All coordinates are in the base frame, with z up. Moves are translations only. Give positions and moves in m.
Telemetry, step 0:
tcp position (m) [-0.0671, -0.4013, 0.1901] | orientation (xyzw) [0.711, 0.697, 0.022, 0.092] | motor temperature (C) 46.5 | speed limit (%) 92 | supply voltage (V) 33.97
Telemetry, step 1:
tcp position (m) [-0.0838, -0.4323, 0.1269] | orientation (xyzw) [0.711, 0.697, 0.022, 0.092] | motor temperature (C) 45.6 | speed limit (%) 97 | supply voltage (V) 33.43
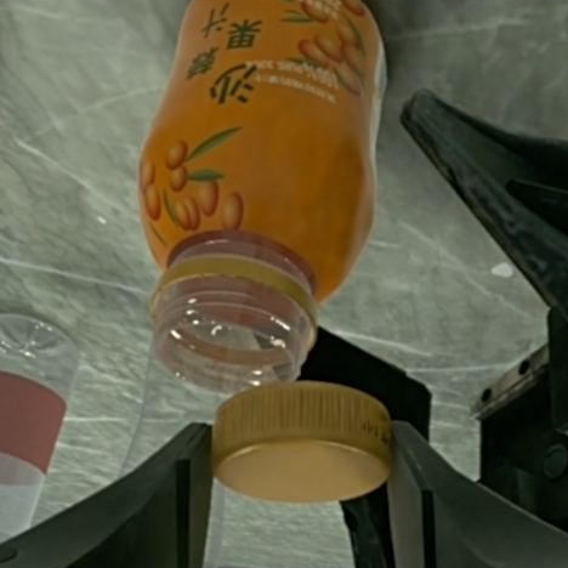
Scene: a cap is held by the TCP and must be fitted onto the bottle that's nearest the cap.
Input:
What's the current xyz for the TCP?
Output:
[-0.0838, -0.4323, 0.1269]

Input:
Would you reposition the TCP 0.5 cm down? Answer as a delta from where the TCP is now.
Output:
[0.0000, 0.0000, -0.0050]
